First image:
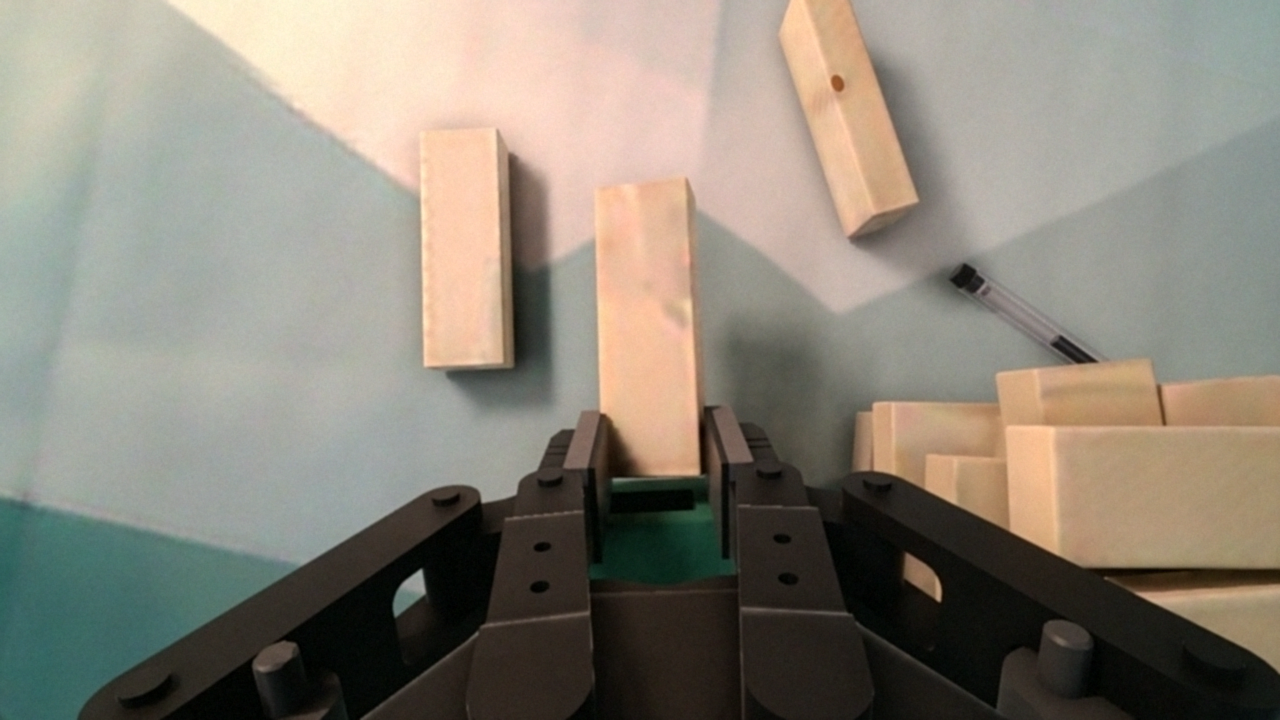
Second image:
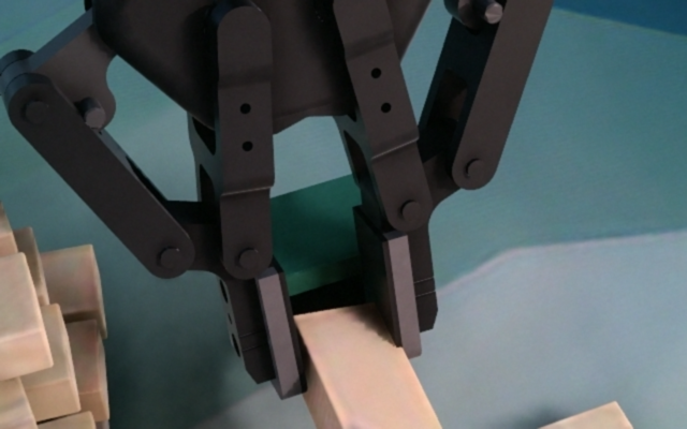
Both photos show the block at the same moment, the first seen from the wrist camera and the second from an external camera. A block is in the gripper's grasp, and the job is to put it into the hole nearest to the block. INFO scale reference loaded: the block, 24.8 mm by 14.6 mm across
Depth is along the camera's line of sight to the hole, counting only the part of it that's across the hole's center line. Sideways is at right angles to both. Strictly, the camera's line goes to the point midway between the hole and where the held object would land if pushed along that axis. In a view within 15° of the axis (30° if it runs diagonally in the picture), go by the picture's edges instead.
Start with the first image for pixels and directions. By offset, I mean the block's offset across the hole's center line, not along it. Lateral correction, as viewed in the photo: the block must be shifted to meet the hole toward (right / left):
Left
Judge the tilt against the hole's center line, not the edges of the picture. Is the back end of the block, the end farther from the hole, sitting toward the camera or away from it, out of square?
Away from it
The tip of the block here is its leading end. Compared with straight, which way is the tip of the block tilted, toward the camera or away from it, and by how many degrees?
Toward the camera, 14.3°
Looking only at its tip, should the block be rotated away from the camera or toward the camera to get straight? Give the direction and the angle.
Away from the camera, 14.3°
